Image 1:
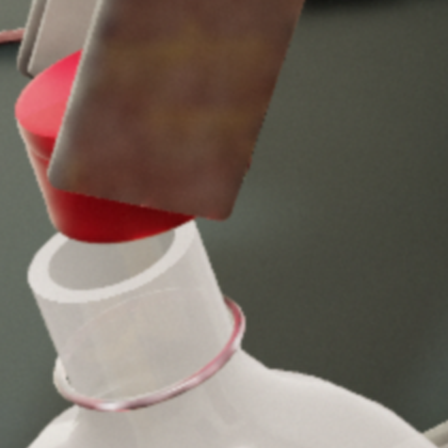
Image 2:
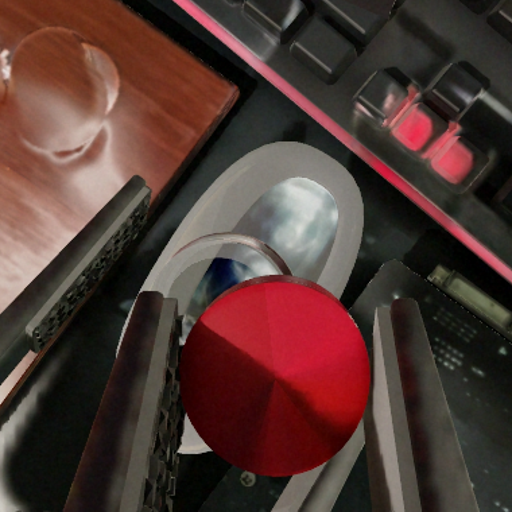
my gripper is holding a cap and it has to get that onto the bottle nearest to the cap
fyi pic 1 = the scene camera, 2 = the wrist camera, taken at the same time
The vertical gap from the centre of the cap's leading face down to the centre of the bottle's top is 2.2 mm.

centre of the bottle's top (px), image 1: (111, 251)
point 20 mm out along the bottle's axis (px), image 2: (206, 320)
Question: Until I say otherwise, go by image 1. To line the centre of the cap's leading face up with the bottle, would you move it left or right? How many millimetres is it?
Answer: 8.6 mm left
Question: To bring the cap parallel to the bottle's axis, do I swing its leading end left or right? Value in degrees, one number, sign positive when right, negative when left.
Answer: +1
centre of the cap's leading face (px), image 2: (276, 362)
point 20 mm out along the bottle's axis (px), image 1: (65, 133)
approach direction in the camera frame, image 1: [0.35, 0.80, 0.49]
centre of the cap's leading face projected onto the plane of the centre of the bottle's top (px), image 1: (154, 197)
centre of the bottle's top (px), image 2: (218, 311)
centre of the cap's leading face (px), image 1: (150, 185)
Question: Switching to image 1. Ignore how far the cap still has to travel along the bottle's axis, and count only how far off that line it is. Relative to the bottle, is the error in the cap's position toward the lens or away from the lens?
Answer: Away from the lens
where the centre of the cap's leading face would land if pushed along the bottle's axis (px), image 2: (276, 360)
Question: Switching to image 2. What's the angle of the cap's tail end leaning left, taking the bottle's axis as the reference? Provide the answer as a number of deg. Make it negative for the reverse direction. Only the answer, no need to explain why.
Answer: -1
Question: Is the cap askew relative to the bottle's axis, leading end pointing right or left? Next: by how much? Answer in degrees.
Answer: 1° left
